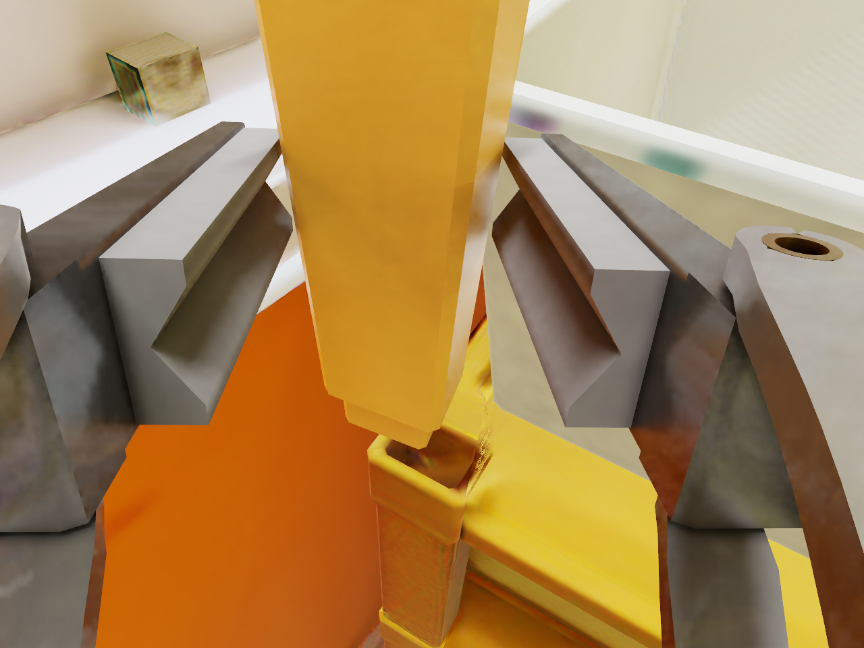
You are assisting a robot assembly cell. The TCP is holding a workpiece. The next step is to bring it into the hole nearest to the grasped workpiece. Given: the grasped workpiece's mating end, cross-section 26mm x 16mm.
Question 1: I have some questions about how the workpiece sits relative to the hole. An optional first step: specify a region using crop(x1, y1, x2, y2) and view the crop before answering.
crop(180, 100, 630, 550)
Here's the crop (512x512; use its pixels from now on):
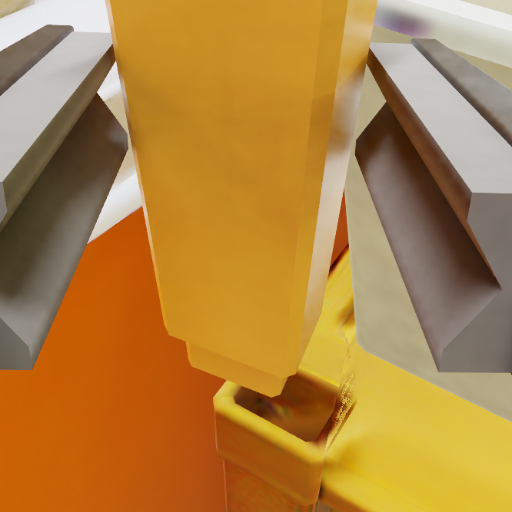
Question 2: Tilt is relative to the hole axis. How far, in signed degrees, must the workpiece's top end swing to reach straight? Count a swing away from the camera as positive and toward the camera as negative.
+8°
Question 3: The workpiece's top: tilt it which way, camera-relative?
Away from the camera.
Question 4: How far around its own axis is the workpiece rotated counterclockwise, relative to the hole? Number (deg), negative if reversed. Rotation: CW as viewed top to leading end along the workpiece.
9
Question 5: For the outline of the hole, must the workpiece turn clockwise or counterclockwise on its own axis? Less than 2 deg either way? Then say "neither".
Clockwise
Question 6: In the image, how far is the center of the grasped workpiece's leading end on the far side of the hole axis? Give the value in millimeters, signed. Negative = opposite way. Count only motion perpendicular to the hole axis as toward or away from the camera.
-0.6
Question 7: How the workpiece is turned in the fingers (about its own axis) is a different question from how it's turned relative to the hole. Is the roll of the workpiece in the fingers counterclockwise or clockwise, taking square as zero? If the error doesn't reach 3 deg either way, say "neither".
Clockwise
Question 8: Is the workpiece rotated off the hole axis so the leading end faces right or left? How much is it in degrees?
Left, 1 deg
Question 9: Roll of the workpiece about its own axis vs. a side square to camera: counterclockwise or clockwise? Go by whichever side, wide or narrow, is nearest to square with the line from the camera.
Clockwise
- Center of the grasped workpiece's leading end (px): (243, 356)
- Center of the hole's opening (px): (285, 400)
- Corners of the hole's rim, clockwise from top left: (260, 358), (341, 399), (312, 446), (229, 400)
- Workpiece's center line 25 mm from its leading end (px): (243, 307)
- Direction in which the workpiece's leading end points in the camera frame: [-0.05, 0.58, 0.81]
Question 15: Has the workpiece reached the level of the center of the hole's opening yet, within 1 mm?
No
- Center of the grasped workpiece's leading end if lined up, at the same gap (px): (288, 355)
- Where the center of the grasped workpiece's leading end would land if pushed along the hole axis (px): (243, 400)
